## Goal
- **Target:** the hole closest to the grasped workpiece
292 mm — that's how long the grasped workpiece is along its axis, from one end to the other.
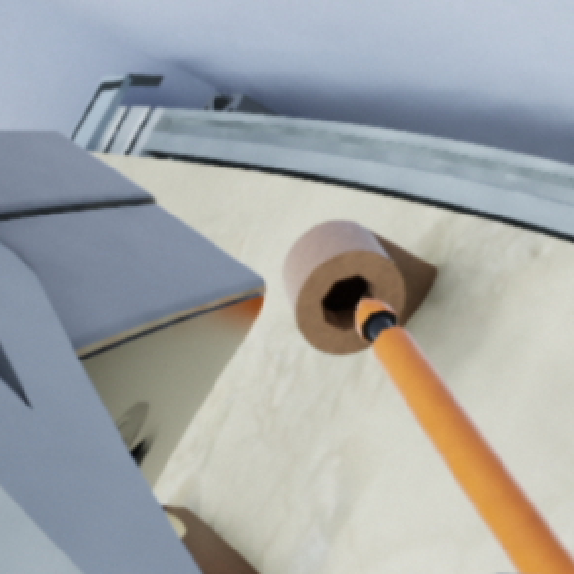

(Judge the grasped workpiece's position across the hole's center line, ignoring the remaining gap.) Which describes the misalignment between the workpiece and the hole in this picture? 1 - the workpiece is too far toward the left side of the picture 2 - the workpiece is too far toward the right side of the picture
2

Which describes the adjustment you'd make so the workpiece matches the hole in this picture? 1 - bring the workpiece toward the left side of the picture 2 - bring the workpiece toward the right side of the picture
1

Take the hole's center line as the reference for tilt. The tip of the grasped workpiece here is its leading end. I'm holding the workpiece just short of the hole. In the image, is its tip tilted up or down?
Up

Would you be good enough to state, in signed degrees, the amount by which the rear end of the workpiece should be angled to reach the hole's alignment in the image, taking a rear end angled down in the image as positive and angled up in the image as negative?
-9.1°

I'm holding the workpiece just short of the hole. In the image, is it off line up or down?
up

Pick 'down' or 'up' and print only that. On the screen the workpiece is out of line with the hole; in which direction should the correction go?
down

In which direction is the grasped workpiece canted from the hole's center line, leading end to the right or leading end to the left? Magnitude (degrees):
3.5° left

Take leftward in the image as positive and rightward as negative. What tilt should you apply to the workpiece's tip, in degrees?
-3.5°

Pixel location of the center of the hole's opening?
(350, 303)

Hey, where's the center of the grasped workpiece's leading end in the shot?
(364, 304)

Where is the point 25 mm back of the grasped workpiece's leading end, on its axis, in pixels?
(392, 345)

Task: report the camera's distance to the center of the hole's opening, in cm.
28.7 cm

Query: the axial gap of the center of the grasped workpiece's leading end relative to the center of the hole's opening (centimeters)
1.3

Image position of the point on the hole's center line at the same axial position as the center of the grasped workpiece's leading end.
(358, 318)

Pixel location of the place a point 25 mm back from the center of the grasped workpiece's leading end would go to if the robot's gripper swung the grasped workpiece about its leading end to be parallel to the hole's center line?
(381, 335)

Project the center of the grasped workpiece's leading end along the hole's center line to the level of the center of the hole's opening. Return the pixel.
(356, 290)
